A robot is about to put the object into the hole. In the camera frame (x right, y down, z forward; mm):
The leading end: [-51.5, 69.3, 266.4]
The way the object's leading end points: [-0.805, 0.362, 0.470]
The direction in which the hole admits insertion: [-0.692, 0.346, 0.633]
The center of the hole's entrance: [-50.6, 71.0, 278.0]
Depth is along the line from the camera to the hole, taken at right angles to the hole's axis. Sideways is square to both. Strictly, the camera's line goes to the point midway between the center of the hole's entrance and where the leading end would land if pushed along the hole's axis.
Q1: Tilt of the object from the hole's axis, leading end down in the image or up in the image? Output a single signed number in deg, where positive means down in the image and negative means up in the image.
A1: +1

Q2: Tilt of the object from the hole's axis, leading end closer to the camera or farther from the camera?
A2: closer

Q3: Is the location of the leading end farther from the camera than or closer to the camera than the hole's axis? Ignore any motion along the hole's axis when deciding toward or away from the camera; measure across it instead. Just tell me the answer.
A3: closer
